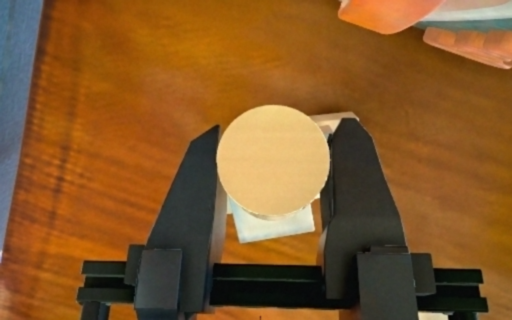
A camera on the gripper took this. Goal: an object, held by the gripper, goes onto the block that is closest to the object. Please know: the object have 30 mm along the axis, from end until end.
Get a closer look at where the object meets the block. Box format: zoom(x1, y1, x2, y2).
zoom(140, 20, 430, 310)
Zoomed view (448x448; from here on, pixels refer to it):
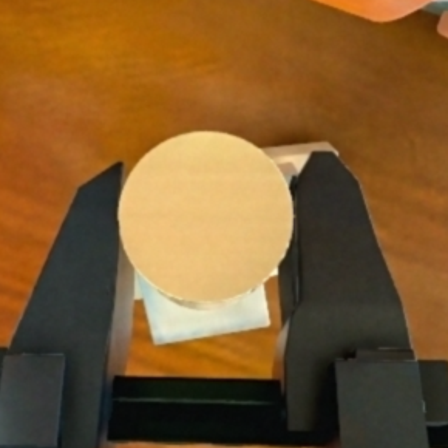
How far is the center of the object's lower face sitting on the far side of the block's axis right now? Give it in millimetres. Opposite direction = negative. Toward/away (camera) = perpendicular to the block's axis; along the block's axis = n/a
-18.6
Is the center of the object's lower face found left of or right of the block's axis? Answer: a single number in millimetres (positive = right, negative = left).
1.3
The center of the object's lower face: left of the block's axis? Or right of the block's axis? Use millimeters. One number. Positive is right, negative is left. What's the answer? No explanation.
1.3
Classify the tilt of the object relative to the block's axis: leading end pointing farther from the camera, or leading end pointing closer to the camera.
Farther
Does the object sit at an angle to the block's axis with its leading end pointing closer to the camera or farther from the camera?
Farther
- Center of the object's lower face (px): (205, 240)
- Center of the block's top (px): (201, 285)
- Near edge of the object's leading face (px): (202, 174)
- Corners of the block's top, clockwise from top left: (128, 242), (252, 219), (271, 327), (153, 346)
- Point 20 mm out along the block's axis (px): (202, 323)
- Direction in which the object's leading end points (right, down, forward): [0.04, 0.19, 0.98]
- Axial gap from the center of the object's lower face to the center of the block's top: 17.6 mm
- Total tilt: 29°
